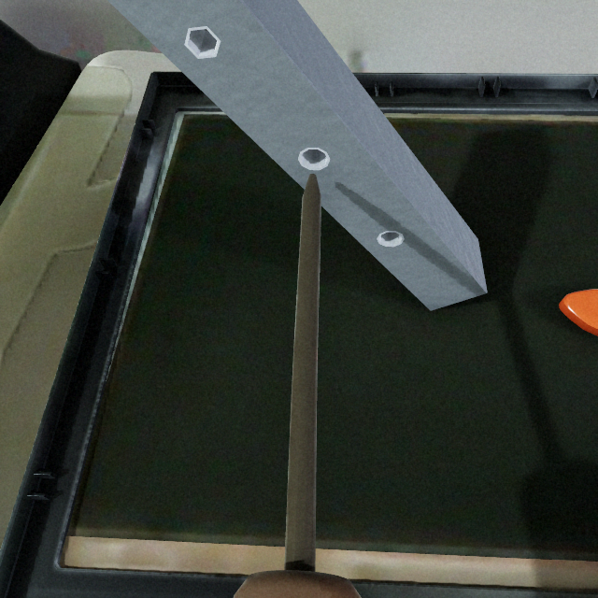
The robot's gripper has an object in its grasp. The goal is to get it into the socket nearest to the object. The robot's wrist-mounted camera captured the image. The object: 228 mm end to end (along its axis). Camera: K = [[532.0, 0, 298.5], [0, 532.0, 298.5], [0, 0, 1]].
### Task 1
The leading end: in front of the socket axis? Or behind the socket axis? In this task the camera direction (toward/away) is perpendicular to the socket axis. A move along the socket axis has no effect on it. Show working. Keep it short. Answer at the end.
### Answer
Leading end at (312, 176), socket at (314, 159)
Gap along the axis ≈ 4.8 mm
Pushed straight in, it lands at (313, 165)
Its miss has a component of 6.2 px away from the viewer
Scale that way ≈ 2.54 px/mm
Offset = 6.2 / 2.54 = 2.4 mm
Answer: behind
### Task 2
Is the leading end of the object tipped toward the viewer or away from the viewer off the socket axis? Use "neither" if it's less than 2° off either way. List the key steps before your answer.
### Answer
If it were straight, the object would be seen about 44° from end-on
It's seen about 40° from end-on
Its back end leans 44 - 40 = 4° toward the viewer, so its leading end points away from the viewer
Answer: away
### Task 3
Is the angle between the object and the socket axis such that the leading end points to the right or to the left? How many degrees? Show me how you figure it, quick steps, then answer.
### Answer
Leading end at (312, 176)
50 mm back along its center line: (307, 314)
If it were straight, that would be at (305, 323)
The difference has a component of 1.8 px to the right
At about 4.14 px/mm, that's 1.8 / 4.14 = 0.4 mm
Its back end leans asin(0.4 / 50) = 0° that way
Answer: 0°
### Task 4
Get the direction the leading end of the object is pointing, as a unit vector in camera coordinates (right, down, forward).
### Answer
[0.04, -0.80, 0.60]
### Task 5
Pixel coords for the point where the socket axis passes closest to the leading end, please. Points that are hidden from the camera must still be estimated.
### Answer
(313, 170)
